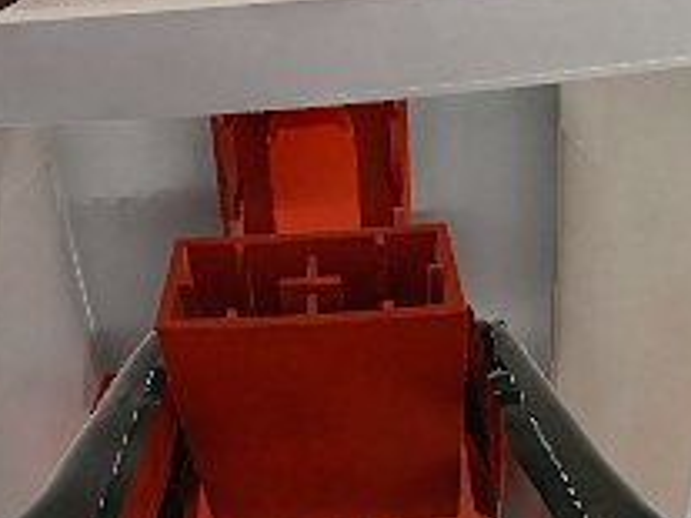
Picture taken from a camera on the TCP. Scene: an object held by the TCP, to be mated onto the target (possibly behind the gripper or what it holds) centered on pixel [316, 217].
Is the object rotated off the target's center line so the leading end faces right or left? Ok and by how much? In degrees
Right, 1.2°
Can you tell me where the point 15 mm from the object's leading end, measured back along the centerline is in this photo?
(324, 436)
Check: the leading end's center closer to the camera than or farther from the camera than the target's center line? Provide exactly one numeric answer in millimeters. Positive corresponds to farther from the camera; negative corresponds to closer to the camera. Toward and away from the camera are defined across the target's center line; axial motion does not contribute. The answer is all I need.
2.7
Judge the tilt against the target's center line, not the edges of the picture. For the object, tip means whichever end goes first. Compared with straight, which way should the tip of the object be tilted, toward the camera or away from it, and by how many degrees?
Away from the camera, 10.0°
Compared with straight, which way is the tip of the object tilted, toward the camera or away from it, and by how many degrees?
Toward the camera, 10.0°
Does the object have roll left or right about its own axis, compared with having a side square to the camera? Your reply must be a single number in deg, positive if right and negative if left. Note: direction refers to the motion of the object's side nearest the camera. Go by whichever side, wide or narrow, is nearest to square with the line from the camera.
-4.1
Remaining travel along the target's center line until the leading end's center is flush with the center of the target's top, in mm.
34.9 mm
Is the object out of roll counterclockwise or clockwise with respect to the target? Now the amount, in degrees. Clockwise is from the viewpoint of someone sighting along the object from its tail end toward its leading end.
Counterclockwise, 0.8°
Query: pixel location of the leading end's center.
(323, 348)
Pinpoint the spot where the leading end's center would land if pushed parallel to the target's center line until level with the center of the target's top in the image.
(318, 231)
